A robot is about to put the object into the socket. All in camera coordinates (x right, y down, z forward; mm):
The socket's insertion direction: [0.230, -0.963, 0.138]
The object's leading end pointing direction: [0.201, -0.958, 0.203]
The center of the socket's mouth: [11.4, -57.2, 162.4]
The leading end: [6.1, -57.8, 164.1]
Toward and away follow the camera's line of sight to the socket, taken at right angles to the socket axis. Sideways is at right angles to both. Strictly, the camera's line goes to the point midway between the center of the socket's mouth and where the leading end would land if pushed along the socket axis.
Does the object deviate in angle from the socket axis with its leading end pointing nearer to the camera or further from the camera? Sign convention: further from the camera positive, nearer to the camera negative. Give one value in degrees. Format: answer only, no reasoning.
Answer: 4

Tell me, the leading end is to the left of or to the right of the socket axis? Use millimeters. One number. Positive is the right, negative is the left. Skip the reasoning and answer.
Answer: -5.2

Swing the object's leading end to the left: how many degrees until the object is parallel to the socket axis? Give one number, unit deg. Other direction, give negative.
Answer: -1

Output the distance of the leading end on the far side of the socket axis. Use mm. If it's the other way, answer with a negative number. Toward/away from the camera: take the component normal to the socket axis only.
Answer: 1.9
